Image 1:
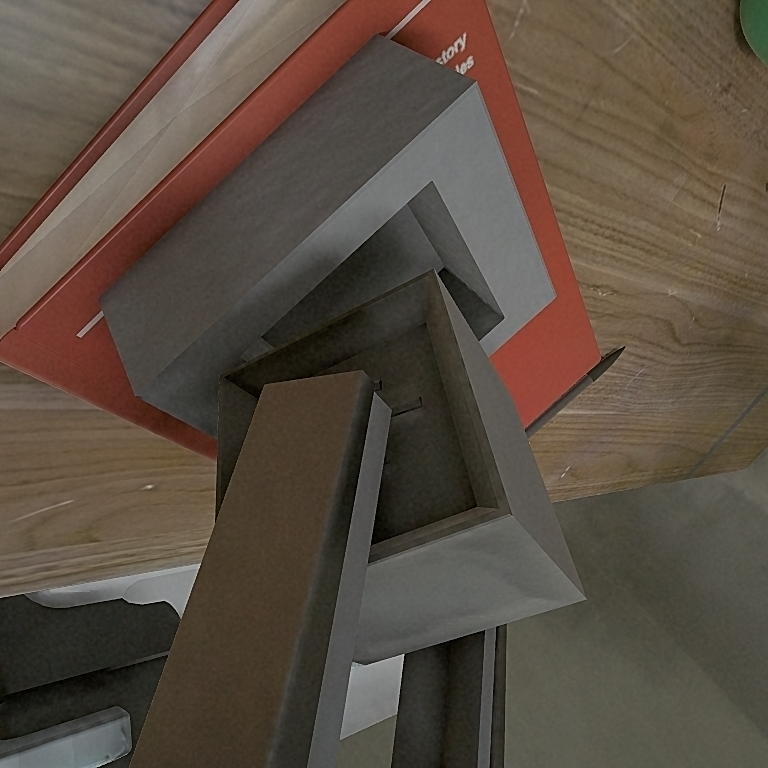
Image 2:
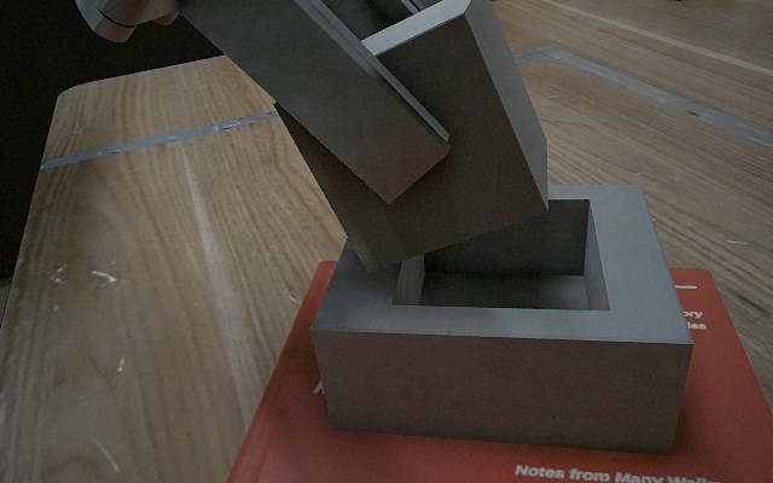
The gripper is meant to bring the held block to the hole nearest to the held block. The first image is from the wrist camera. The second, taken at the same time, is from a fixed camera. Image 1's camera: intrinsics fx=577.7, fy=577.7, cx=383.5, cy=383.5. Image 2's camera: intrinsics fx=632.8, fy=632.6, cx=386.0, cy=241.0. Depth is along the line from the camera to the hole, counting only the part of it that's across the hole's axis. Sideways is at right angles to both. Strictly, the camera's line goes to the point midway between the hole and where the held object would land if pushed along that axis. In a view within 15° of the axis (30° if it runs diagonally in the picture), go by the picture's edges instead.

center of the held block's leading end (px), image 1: (378, 387)
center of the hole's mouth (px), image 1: (391, 334)
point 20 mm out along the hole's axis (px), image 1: (432, 379)
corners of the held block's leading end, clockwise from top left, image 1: (218, 374), (433, 267), (512, 397), (341, 468)
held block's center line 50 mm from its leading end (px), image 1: (416, 587)
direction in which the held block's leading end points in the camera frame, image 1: [-0.15, -0.77, 0.62]
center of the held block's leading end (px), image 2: (463, 202)
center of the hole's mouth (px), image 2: (499, 247)
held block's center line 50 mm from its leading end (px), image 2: (391, 52)
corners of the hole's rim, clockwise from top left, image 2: (418, 200), (589, 199), (610, 311), (391, 305)
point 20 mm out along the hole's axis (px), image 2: (499, 191)
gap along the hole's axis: 14 mm
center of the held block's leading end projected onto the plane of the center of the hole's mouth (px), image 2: (464, 239)
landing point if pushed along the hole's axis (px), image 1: (352, 355)
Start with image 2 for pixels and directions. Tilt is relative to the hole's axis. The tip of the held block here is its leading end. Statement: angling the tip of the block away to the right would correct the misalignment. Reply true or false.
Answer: false
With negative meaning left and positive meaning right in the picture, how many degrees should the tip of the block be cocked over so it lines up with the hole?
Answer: -21°
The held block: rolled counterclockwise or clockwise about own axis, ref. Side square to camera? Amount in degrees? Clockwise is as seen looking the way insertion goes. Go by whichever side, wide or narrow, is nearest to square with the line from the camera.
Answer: clockwise, 16 deg
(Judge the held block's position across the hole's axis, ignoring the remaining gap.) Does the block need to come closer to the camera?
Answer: Yes.
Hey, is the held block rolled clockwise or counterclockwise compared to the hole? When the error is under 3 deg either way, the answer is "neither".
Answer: neither
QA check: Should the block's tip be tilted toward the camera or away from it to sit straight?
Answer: The tip should be tilted 7° away from the camera.
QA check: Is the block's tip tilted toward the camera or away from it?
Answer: The tip is tilted 7° toward the camera.
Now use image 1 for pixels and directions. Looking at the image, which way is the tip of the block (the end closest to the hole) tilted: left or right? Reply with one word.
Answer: right
